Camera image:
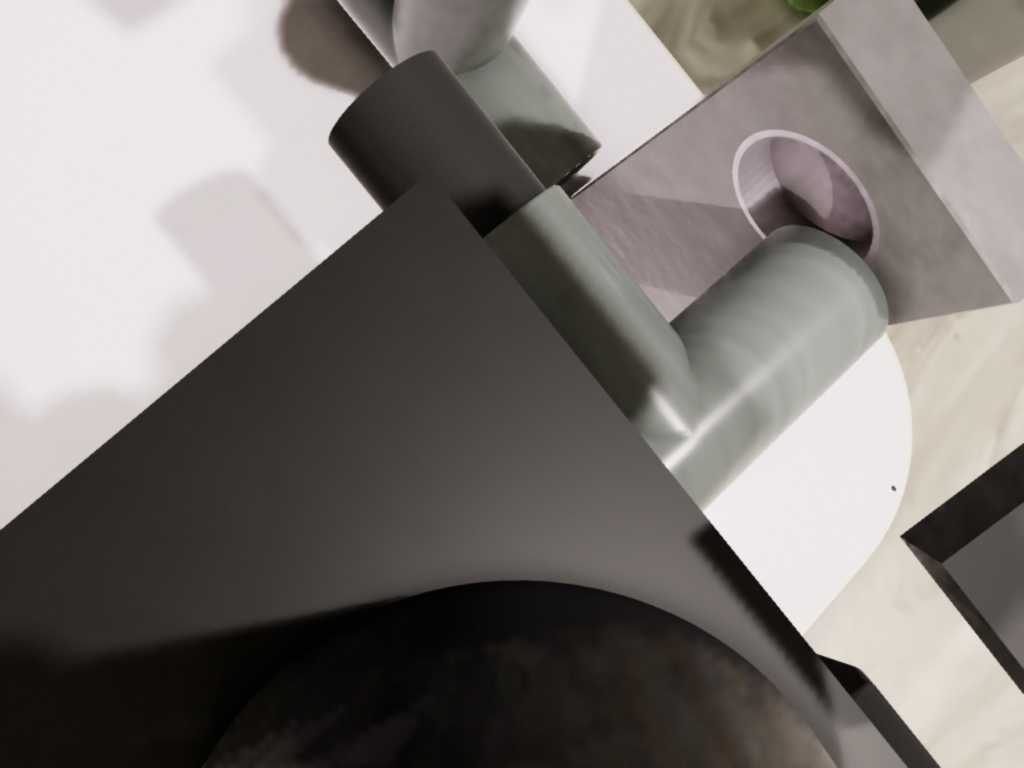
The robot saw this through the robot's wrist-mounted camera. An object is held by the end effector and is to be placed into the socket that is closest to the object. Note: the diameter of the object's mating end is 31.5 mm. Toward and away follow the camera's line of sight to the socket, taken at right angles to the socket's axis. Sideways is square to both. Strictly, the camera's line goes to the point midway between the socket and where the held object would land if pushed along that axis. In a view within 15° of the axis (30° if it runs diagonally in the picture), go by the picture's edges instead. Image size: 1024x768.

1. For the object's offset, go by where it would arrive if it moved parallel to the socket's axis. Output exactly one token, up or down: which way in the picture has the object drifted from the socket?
down
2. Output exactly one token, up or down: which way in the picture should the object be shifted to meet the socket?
up
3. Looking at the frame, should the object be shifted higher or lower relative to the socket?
Higher
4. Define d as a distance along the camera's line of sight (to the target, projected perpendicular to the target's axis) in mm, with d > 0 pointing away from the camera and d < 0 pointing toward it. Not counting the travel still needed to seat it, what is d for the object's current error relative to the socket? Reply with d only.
10.8
